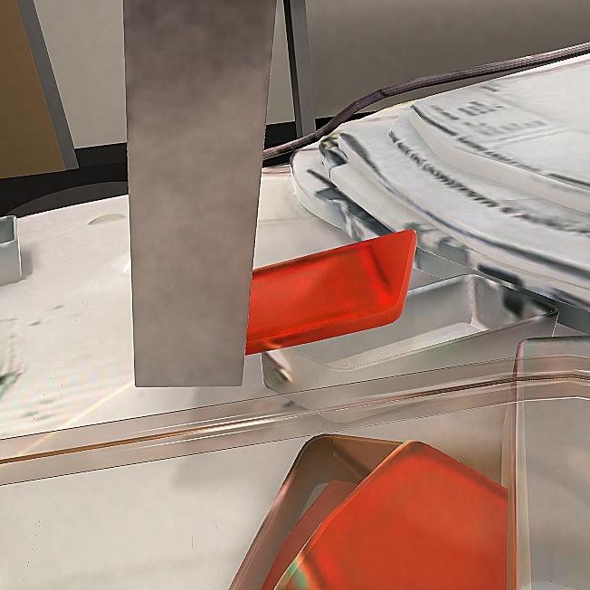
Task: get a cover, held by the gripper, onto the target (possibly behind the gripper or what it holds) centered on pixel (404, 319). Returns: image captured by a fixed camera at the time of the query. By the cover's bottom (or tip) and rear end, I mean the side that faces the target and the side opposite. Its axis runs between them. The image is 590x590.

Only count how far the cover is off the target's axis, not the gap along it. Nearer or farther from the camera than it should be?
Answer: nearer

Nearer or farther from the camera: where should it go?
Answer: farther

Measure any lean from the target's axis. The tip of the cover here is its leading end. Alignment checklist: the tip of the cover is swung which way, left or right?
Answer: right

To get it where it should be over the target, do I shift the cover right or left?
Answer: right

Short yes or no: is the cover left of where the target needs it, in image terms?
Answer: Yes

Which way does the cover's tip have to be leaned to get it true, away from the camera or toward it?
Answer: Toward

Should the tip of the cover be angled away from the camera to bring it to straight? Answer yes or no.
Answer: no
